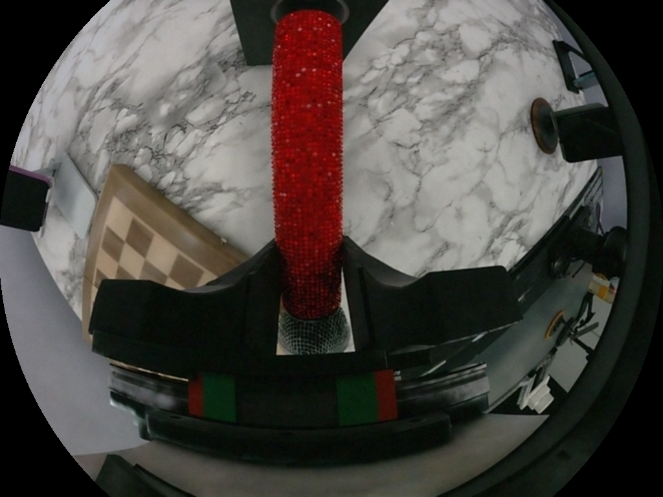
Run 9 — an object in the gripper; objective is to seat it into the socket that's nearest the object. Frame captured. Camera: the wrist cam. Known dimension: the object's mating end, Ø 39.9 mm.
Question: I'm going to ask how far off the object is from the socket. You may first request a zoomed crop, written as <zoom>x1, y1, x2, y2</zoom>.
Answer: <zoom>120, 0, 440, 320</zoom>
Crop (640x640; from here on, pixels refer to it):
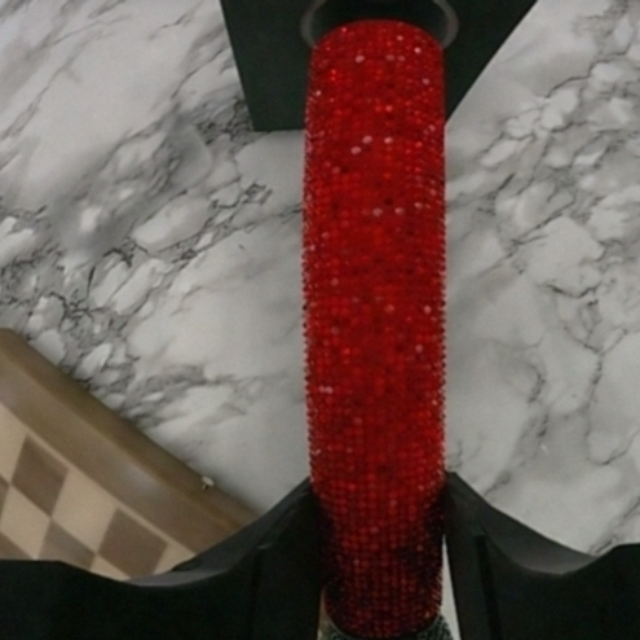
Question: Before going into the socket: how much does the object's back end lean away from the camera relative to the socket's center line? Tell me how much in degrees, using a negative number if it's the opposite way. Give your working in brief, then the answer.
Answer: If it were straight, the object would be seen about 54° from end-on
It's seen about 54° from end-on
Its back end leans 54 - 54 = 0°
Answer: 0
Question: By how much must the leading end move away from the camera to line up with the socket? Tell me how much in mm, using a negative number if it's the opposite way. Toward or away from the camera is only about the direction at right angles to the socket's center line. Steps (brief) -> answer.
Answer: Leading end at [377, 51], socket at [379, 28]
Gap along the axis ≈ 9.0 mm
Pushed straight in, it lands at [377, 31]
Its miss has a component of 3.6 px further from the camera
Scale that way ≈ 1.75 px/mm
Offset = 3.6 / 1.75 = 2.1 mm
Answer: -2.1
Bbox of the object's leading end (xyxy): [314, 17, 439, 80]
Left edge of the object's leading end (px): [313, 54]
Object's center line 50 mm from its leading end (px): [374, 189]
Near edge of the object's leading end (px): [378, 17]
